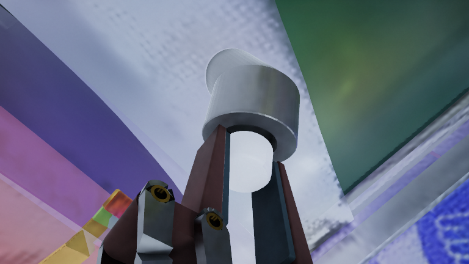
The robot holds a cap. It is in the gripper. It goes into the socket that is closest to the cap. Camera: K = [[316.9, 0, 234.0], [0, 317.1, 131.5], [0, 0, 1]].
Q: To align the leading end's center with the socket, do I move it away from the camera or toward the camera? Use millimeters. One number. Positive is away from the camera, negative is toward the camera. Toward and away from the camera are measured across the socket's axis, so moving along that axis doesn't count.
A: -3.0
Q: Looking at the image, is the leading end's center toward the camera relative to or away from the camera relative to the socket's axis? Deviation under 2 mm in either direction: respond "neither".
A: away
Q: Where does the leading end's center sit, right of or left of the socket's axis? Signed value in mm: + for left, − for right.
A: 0.4
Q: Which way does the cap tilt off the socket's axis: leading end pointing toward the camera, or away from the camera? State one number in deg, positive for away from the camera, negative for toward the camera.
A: 15
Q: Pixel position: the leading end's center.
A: [246, 151]
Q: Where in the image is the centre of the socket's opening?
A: [248, 142]
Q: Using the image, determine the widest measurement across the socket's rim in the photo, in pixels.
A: 58 px
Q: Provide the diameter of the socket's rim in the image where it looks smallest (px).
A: 32 px
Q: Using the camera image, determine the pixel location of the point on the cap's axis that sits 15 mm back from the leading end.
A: [243, 172]
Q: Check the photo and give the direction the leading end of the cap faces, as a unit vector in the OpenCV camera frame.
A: [0.14, -0.64, 0.75]
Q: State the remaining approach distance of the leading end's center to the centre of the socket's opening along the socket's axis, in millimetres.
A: 3.8 mm
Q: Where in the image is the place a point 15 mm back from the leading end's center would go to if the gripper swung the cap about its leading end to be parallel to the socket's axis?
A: [242, 176]
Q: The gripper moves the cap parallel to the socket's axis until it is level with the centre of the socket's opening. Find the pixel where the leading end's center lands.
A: [247, 145]
